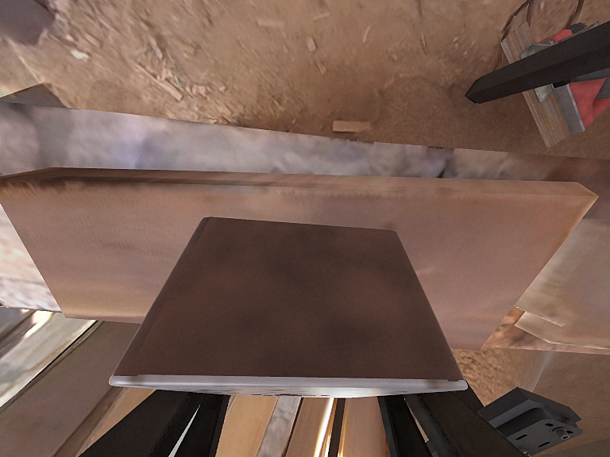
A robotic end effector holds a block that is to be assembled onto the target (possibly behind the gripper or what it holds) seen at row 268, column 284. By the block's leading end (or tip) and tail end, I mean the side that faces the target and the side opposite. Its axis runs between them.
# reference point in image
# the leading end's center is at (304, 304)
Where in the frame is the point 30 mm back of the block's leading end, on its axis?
(303, 376)

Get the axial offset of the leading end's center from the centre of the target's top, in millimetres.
34.7 mm

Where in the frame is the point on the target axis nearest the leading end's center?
(277, 305)

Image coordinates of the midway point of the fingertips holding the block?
(303, 317)

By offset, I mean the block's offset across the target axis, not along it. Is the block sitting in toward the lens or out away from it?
in

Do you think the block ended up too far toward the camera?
Yes

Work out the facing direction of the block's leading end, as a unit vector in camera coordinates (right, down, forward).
[0.01, -0.73, 0.69]

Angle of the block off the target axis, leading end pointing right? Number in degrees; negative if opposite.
-3

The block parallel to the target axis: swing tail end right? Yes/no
no

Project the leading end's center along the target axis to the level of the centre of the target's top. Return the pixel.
(305, 267)

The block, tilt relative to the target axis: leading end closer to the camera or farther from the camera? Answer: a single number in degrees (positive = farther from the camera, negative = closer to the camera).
-24

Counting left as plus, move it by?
14.2 mm

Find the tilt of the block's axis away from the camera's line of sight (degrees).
69°
